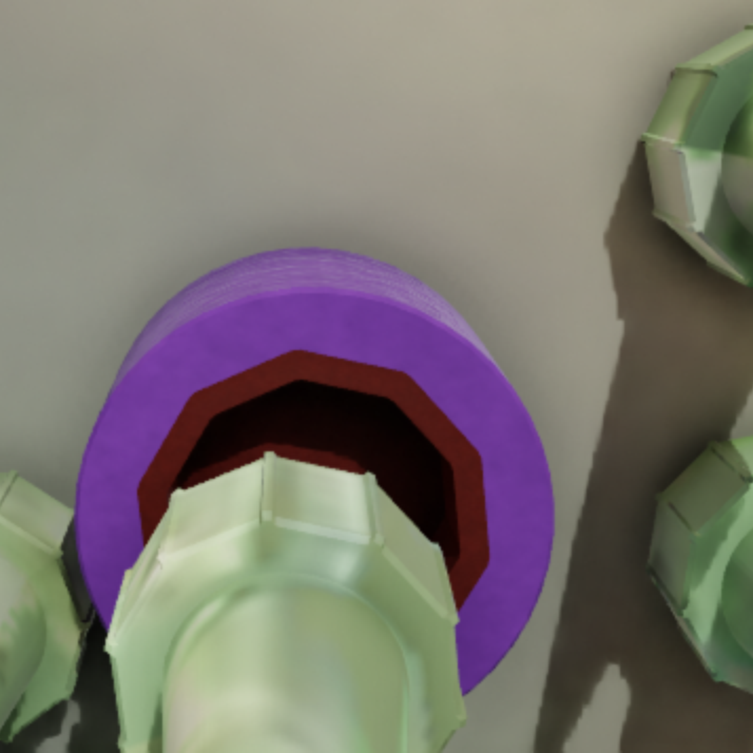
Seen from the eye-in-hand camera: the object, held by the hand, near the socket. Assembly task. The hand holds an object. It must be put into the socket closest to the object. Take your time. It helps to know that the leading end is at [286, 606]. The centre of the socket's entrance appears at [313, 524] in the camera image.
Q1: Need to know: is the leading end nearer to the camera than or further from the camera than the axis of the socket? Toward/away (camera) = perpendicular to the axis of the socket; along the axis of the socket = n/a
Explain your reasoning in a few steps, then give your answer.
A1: Leading end at [286, 606], socket at [313, 524]
Gap along the axis ≈ 18.6 mm
Pushed straight in, it lands at [284, 537]
Its miss has a component of 11.5 px further from the camera
Scale that way ≈ 8.59 px/mm
Offset = 11.5 / 8.59 = 1.3 mm
Answer: Further
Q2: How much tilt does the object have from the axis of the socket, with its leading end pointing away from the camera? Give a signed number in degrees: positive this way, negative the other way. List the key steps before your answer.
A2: If it were straight, the object would be seen about 23° from end-on
It's seen about 26° from end-on
Its back end leans 26 - 23 = 3° further from the camera, so its leading end points nearer to the camera
Answer: -3
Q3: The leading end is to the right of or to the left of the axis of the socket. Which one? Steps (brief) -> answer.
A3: Leading end at [286, 606], socket at [313, 524]
Gap along the axis ≈ 18.6 mm
Pushed straight in, it lands at [284, 537]
Its miss has a component of 29.8 px to the left
Scale that way ≈ 8.98 px/mm
Offset = 29.8 / 8.98 = 3.3 mm
Answer: Left
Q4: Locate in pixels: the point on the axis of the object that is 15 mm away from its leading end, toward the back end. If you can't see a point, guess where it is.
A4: [286, 684]
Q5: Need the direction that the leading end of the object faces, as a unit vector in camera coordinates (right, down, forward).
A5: [0.04, -0.20, 0.98]
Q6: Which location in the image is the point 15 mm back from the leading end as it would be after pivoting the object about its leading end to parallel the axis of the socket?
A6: [288, 676]
